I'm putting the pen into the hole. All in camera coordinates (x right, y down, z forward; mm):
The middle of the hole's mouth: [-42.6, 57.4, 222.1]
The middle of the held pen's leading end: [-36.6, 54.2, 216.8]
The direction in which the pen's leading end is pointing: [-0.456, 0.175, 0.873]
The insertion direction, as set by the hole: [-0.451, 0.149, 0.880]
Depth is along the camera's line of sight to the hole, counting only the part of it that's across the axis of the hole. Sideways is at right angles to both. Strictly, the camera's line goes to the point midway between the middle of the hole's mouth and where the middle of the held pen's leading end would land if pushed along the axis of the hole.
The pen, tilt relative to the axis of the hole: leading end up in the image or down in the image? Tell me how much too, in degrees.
2° down
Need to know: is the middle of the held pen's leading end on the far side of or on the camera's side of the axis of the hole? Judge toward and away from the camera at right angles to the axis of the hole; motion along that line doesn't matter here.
far side
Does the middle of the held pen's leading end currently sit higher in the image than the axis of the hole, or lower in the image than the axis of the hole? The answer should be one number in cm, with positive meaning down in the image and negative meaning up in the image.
-0.29
